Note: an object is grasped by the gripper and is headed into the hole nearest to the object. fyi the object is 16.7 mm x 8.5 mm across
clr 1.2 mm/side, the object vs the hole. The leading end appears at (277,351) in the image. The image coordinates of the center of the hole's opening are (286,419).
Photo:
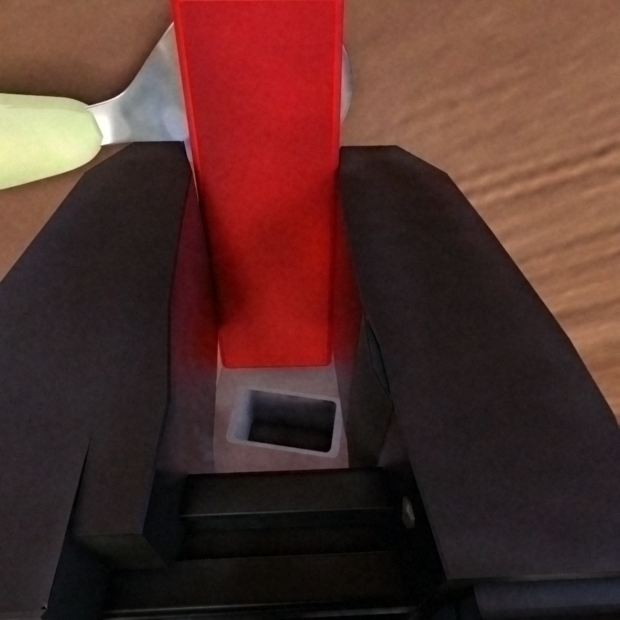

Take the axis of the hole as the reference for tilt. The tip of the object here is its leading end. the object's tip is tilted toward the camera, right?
yes

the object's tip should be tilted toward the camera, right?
no

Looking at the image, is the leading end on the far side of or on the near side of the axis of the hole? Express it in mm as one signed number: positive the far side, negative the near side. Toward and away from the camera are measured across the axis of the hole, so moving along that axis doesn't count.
0

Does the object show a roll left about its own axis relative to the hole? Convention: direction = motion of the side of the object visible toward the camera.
no

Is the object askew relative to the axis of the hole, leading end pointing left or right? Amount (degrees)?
left, 1.7 degrees

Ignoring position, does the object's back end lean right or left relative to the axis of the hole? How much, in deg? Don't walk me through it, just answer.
right, 1.7 degrees

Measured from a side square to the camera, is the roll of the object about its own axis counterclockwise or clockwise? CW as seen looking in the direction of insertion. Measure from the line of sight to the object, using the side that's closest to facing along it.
clockwise
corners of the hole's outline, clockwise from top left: (245,388), (337,401), (330,453), (233,438)
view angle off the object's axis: 47.7 degrees
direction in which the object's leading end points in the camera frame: [0.00, 0.79, 0.61]
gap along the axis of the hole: 27 mm
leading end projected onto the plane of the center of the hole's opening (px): (283,418)
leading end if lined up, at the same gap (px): (281,352)
